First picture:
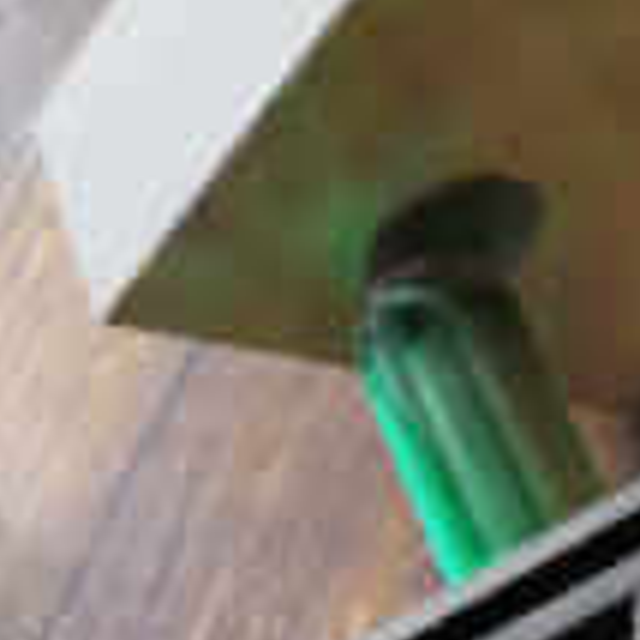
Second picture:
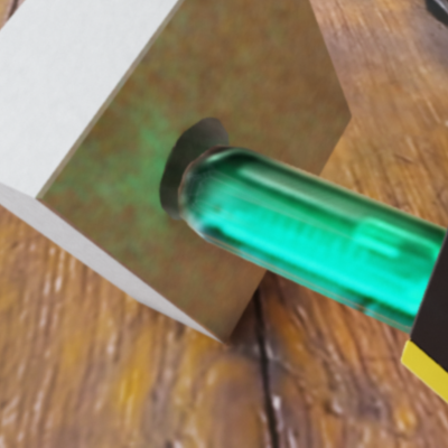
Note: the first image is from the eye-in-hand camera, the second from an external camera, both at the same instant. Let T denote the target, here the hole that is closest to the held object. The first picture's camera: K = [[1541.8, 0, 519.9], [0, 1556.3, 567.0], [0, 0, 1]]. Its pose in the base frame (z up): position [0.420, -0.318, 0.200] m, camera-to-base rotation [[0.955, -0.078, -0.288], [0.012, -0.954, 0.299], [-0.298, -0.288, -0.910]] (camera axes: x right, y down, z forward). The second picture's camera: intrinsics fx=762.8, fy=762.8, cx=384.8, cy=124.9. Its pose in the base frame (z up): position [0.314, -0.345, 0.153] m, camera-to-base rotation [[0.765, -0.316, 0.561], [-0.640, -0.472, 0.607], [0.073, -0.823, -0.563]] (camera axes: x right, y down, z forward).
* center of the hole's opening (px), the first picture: (455, 242)
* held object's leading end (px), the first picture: (414, 282)
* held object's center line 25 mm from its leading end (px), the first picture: (502, 477)
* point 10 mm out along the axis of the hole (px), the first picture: (487, 314)
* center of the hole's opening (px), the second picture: (196, 168)
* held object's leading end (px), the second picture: (193, 179)
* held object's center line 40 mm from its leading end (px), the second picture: (382, 261)
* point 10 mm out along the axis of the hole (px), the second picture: (238, 185)
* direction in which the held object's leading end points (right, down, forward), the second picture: [-0.89, -0.33, 0.31]
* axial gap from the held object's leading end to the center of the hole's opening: 3.9 mm
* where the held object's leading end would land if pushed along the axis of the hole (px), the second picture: (176, 172)
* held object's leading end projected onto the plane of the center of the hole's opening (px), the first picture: (402, 254)
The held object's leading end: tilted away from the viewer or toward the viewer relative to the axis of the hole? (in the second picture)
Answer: toward
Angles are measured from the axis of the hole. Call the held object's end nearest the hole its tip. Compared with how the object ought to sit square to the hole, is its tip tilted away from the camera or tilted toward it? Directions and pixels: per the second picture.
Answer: Toward it
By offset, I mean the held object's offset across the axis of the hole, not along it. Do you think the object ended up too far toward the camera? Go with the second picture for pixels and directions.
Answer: Yes
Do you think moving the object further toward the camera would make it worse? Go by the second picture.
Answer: Yes
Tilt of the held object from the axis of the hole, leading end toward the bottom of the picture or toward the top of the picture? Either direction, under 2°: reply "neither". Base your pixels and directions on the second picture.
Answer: neither
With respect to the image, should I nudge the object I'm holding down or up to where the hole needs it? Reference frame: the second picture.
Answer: up
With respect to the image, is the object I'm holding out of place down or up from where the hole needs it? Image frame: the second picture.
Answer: down
